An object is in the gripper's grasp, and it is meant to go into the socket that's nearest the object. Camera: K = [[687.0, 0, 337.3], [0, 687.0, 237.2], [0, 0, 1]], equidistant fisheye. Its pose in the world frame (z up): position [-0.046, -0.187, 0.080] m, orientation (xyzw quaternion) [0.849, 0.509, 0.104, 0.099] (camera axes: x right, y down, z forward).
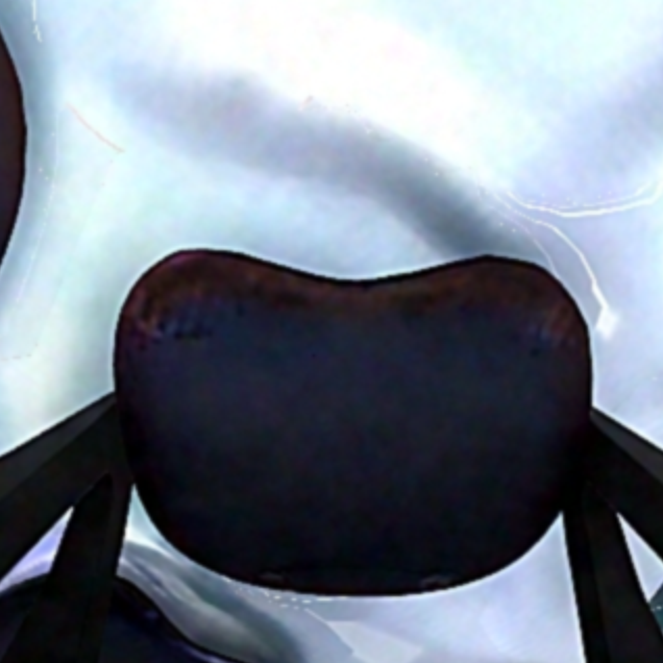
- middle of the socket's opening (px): [314, 411]
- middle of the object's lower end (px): [347, 444]
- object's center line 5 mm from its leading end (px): [346, 465]
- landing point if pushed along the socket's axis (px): [341, 409]
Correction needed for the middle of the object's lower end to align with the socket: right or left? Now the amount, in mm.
4.9 mm left
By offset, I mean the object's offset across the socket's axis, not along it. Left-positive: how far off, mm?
-4.9 mm
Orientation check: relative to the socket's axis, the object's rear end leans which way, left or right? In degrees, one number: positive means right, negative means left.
-8
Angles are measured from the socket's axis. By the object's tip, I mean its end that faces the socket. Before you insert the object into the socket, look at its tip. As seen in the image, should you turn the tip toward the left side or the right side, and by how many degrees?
The left side, 8 degrees
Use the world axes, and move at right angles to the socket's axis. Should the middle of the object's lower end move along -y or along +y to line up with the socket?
-y
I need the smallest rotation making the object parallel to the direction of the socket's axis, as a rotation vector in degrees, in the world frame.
[-11, -5, 0]
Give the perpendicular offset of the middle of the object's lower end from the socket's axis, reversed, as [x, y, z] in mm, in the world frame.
[-2.1, -4.4, 0.0]
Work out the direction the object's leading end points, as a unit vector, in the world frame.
[-0.09, 0.18, -0.98]
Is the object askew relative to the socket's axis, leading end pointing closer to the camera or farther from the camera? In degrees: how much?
9° closer
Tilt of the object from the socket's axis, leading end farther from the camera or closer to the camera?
closer
